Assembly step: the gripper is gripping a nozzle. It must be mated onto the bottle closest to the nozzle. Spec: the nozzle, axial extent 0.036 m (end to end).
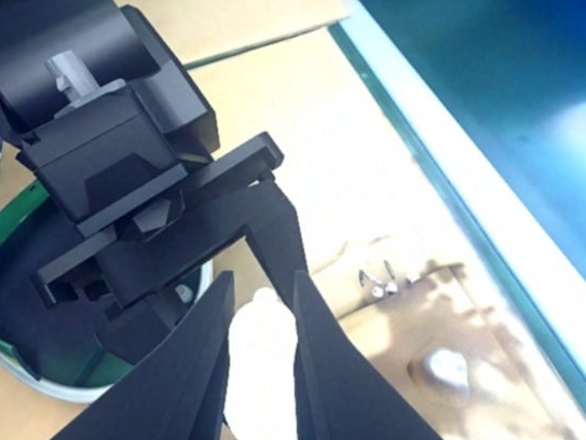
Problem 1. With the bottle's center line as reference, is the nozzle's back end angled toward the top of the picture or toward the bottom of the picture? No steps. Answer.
Up
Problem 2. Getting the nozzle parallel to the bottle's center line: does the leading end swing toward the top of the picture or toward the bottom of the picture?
Up
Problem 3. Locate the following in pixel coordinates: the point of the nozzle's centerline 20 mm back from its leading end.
(261, 327)
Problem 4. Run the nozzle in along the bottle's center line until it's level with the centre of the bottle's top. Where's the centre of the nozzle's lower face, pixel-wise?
(278, 373)
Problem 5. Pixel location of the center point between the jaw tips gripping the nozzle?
(264, 288)
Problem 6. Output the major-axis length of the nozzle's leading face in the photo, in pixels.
70
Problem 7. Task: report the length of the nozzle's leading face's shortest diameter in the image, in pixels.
64
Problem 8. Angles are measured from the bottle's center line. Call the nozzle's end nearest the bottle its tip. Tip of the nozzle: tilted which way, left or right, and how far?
9° to the left
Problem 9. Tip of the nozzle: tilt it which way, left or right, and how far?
9° to the right
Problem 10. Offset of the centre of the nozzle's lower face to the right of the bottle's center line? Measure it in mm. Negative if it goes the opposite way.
3
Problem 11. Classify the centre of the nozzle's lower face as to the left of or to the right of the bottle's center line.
Right
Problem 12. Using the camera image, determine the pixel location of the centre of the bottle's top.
(268, 374)
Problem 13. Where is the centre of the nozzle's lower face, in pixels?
(262, 359)
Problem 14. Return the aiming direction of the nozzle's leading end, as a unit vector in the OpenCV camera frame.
[-0.05, 0.74, 0.68]
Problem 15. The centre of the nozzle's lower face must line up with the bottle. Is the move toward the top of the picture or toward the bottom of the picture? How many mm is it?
0 mm
